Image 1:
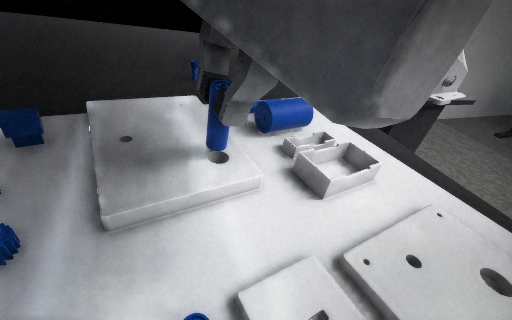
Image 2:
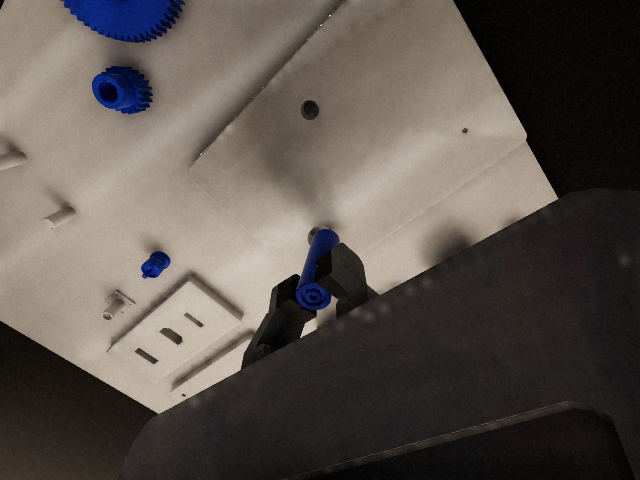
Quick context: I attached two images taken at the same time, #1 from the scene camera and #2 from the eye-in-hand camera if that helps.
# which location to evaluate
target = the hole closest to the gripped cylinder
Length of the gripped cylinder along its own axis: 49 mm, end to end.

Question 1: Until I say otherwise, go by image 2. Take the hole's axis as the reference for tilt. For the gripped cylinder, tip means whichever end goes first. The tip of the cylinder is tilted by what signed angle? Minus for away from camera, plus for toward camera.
+3°
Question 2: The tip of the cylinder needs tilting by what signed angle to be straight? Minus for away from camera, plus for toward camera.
-3°
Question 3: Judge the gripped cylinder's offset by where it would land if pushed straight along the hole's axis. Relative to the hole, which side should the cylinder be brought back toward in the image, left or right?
Left
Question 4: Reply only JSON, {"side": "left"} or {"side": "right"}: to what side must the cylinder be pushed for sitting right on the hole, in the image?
{"side": "left"}
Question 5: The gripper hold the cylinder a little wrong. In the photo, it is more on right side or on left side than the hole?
Right side
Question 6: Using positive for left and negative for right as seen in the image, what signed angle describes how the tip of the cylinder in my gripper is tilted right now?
-5°
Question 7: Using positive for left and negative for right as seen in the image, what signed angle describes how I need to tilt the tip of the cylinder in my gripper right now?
5°
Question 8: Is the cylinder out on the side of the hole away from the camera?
No
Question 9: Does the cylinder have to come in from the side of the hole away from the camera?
No
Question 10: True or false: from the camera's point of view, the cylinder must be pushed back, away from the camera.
True
